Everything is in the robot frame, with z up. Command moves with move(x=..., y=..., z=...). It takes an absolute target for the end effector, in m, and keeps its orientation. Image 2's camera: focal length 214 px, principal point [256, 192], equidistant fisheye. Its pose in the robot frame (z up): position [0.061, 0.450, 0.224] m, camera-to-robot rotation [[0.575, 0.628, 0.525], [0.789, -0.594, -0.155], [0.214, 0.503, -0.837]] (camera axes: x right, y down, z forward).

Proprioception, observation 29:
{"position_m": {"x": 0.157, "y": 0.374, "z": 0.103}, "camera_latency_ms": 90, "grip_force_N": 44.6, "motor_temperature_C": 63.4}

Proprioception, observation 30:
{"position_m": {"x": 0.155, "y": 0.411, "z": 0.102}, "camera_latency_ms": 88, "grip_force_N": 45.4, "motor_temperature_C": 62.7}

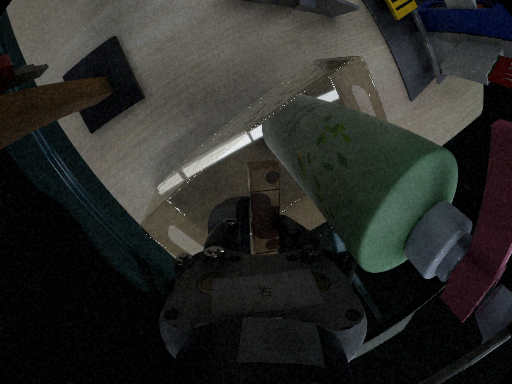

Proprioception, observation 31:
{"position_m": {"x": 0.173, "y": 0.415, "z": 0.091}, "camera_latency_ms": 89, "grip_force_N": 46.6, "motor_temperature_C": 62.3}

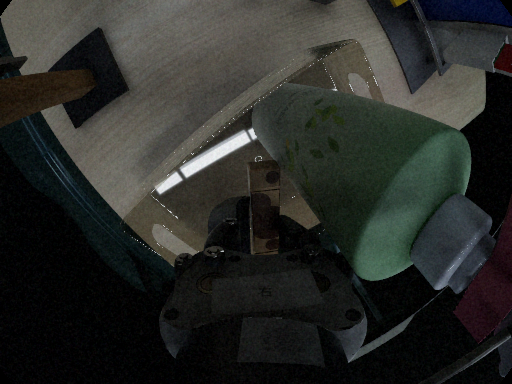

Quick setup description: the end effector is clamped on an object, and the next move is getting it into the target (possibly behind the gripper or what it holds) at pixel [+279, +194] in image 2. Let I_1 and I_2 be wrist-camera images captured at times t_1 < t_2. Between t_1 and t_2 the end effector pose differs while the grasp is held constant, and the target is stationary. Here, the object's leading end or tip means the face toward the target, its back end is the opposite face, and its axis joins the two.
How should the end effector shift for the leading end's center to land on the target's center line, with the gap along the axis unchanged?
move(x=0.171, y=0.436, z=0.091)
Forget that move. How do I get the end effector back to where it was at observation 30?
move(x=0.155, y=0.411, z=0.102)
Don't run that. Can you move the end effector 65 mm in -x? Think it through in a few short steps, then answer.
Now at {"x": 0.173, "y": 0.415, "z": 0.091}
Move by {"x": -0.065, "y": 0.000, "z": 0.000}
x: 0.173 - 0.065 = 0.108
y: 0.415 + 0.000 = 0.415
z: 0.091 + 0.000 = 0.091
=> move(x=0.108, y=0.415, z=0.091)
